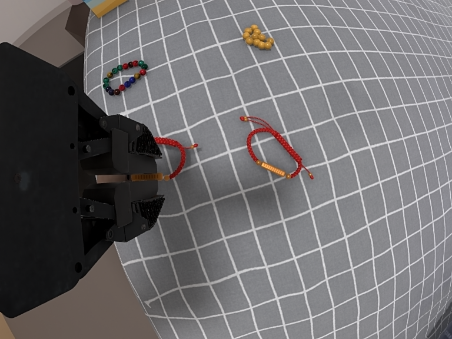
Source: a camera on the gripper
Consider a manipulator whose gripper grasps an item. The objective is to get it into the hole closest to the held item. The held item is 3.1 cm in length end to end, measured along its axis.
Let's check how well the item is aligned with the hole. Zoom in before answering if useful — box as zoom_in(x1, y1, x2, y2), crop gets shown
zoom_in(90, 120, 190, 220)
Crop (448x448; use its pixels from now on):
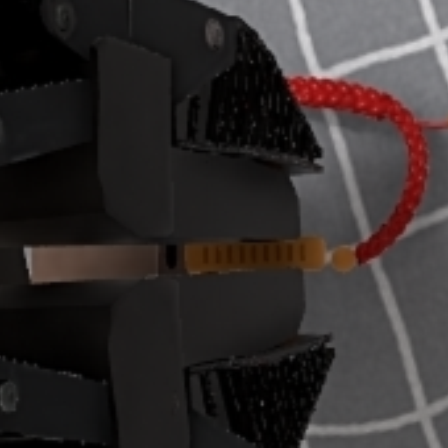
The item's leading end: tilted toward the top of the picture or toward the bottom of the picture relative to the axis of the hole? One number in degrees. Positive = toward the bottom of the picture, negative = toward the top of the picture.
0.7
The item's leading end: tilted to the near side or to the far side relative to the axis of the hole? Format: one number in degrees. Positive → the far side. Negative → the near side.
-19.0
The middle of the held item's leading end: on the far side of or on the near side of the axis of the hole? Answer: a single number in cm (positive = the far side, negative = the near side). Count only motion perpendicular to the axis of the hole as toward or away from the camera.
-0.2
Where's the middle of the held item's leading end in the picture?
(185, 256)
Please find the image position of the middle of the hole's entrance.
(171, 249)
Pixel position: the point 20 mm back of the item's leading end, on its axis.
(277, 254)
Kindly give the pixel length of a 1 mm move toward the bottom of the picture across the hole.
4.7
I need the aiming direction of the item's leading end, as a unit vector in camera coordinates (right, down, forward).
[-0.95, 0.02, -0.30]
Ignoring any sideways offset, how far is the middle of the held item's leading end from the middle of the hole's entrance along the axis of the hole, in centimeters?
0.4 cm
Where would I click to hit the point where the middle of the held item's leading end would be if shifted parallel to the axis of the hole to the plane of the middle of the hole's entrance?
(167, 256)
